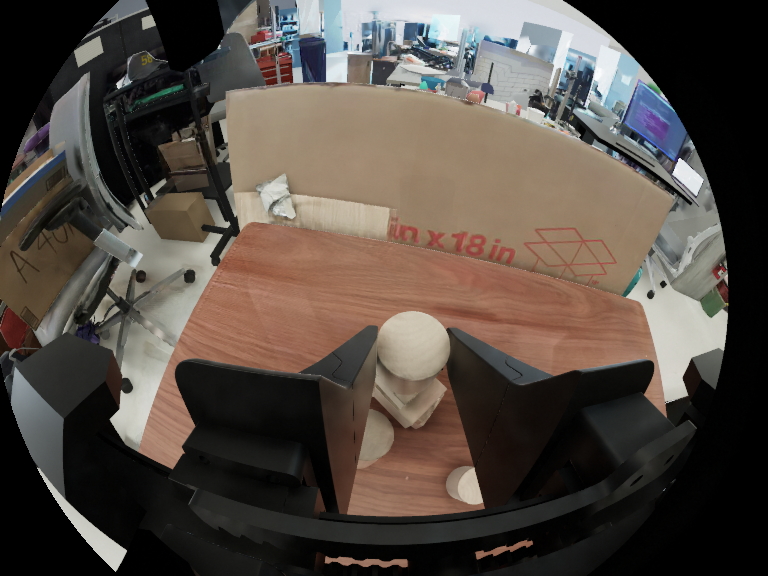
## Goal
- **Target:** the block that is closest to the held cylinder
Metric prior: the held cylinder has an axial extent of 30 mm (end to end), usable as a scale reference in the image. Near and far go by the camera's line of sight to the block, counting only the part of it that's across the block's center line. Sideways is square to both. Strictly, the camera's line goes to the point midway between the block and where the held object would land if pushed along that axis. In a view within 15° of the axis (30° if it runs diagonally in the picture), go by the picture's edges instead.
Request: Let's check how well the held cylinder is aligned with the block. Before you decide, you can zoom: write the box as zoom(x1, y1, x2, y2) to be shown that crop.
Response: zoom(360, 310, 490, 440)
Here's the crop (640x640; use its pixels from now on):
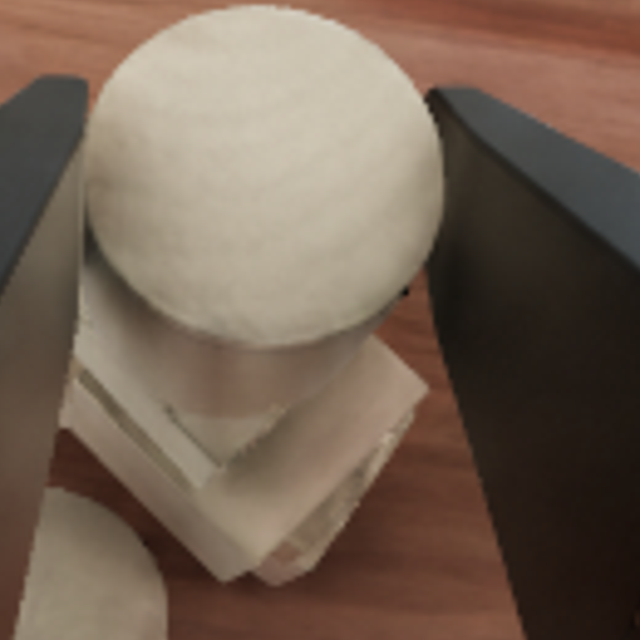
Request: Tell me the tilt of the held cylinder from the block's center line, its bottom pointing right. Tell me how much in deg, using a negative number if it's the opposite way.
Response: 1.7
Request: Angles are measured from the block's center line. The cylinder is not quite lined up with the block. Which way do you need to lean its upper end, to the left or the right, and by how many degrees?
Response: To the right, 1.7°
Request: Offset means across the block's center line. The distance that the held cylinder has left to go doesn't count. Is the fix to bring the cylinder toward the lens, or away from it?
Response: Away from the lens, 2.6 mm.
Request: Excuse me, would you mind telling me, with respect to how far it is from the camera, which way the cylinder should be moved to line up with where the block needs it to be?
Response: Farther from the camera
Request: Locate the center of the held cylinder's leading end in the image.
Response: (229, 277)
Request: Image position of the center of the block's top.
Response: (224, 278)
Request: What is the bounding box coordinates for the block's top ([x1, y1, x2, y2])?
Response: [26, 101, 415, 471]
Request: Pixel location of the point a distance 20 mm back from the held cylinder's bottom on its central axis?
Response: (253, 208)
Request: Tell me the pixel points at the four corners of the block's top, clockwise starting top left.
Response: (26, 262), (227, 101), (415, 287), (219, 471)
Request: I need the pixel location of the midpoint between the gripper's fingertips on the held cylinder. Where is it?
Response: (241, 141)
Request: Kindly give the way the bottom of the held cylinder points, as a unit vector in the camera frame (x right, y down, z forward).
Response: [-0.03, 0.55, 0.83]
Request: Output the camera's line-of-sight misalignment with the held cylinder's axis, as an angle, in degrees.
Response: 18.0
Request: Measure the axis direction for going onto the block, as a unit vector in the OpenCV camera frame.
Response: [-0.07, 0.57, 0.82]
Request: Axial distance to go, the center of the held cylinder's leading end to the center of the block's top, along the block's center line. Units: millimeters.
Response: 8.2 mm
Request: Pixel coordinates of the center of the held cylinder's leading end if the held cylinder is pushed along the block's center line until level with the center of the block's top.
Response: (217, 301)
